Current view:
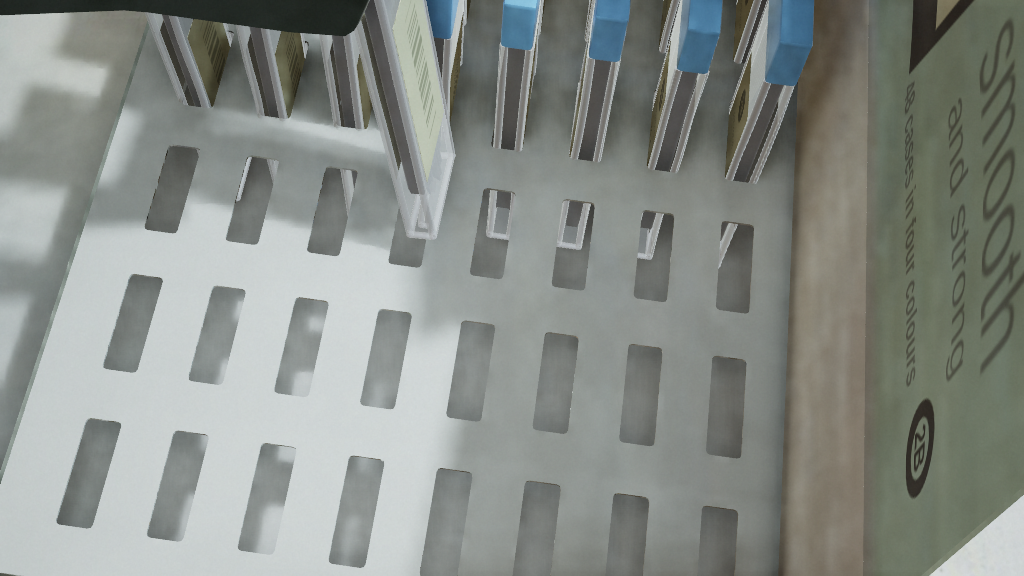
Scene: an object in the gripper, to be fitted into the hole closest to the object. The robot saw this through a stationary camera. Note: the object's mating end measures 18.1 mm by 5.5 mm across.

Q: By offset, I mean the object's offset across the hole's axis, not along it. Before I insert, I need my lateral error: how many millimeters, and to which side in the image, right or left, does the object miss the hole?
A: 3.4 mm, right
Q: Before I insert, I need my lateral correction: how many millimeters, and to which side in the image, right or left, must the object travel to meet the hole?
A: 3.4 mm, left
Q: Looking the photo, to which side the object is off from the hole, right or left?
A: Right
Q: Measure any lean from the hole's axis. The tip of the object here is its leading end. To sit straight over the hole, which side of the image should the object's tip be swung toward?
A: Left
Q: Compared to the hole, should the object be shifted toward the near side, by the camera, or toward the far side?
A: Toward the near side, 1.9 mm.
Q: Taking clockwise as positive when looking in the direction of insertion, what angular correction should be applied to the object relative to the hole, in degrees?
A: -2°
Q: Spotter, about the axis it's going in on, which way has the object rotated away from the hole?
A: Clockwise
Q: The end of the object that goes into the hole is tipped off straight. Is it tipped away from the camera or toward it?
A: toward
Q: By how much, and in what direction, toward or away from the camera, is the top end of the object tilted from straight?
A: 4° away from the camera
